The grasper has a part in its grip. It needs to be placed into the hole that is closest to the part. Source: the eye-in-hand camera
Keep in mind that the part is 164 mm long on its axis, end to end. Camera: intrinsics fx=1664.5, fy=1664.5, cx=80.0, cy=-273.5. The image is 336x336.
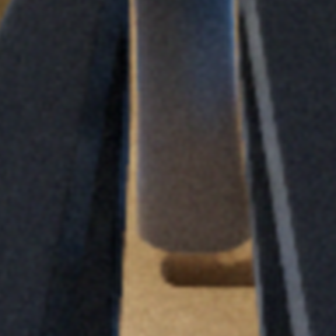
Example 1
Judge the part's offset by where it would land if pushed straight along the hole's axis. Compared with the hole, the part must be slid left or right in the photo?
Right
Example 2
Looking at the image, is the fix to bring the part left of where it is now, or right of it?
The fix is to bring it right.
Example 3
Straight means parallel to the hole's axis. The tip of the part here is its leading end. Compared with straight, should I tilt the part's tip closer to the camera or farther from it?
Farther from the camera.
